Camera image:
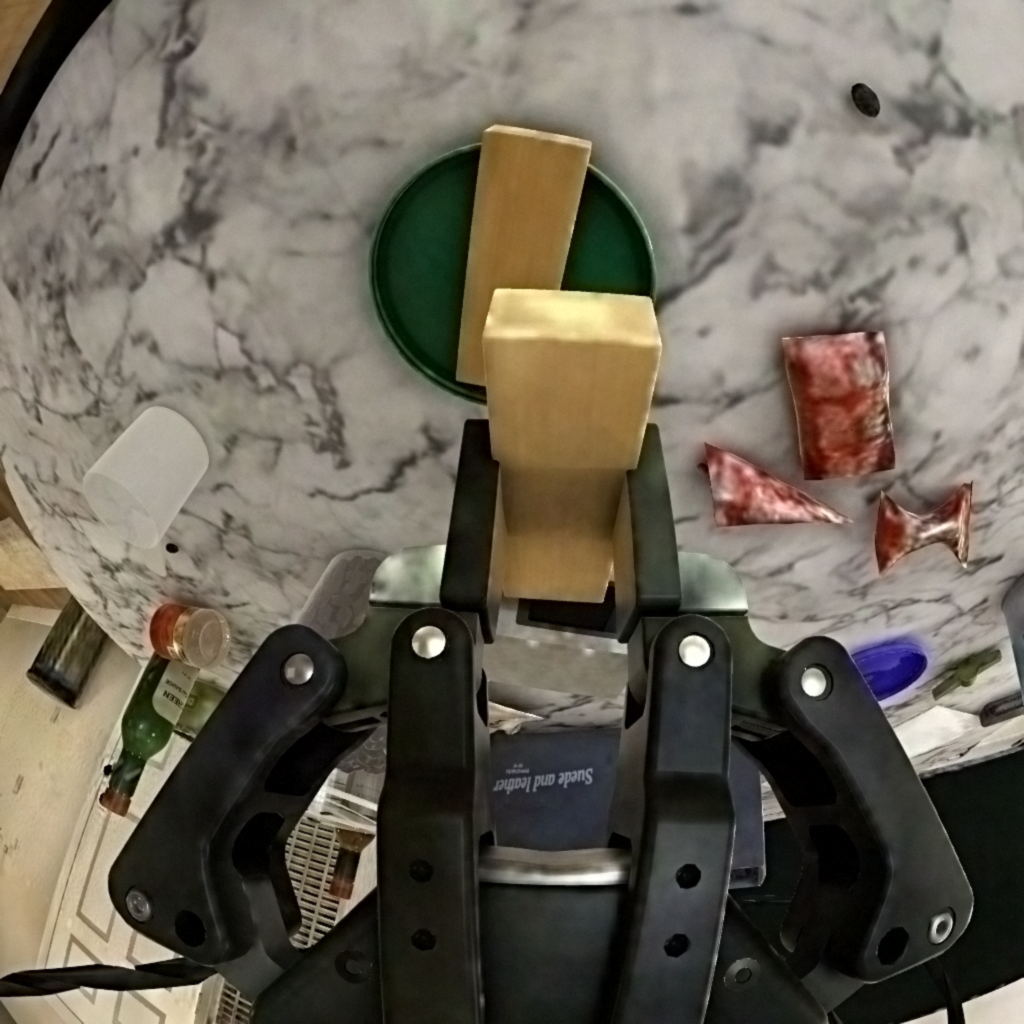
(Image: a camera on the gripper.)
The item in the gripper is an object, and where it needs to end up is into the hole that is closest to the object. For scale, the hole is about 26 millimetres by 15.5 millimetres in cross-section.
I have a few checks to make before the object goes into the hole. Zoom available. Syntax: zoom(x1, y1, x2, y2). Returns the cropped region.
zoom(250, 160, 760, 670)
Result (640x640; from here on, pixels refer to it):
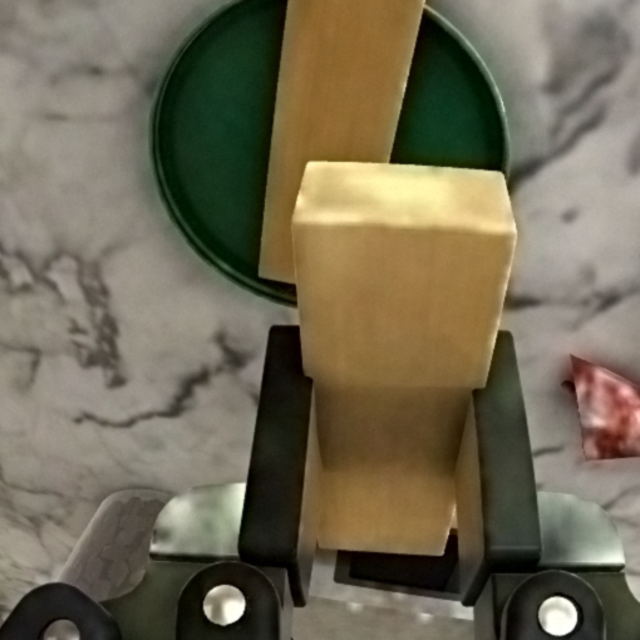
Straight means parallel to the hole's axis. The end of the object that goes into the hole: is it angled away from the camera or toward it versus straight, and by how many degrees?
Away from the camera, 8°
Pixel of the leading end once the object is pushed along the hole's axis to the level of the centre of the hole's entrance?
[375, 548]
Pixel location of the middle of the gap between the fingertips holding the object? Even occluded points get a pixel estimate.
[390, 368]
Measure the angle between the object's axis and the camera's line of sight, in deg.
30 degrees
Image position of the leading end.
[382, 522]
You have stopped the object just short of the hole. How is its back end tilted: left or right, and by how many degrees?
Left, 5°
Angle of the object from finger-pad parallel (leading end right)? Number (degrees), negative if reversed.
0
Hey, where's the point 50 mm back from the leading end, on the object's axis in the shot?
[396, 346]
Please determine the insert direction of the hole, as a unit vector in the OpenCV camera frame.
[-0.10, 0.68, 0.72]
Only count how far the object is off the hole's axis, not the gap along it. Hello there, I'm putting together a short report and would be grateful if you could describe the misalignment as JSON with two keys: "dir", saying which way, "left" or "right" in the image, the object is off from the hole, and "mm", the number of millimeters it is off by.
{"dir": "left", "mm": 8.1}
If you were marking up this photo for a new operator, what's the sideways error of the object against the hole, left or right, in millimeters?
Left, 8.1 mm
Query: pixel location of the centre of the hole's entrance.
[411, 556]
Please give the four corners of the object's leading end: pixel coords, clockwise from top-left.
[325, 488], [443, 496], [443, 557], [318, 549]
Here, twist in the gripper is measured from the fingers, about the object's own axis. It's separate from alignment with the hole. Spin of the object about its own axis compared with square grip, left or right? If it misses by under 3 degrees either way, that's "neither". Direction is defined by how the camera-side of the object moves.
neither
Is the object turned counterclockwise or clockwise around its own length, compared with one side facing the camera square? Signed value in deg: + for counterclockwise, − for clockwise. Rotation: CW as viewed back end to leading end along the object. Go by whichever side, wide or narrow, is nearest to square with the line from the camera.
1
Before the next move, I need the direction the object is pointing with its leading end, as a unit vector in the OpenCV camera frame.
[0.03, 0.61, 0.80]
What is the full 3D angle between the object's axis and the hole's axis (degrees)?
10 degrees
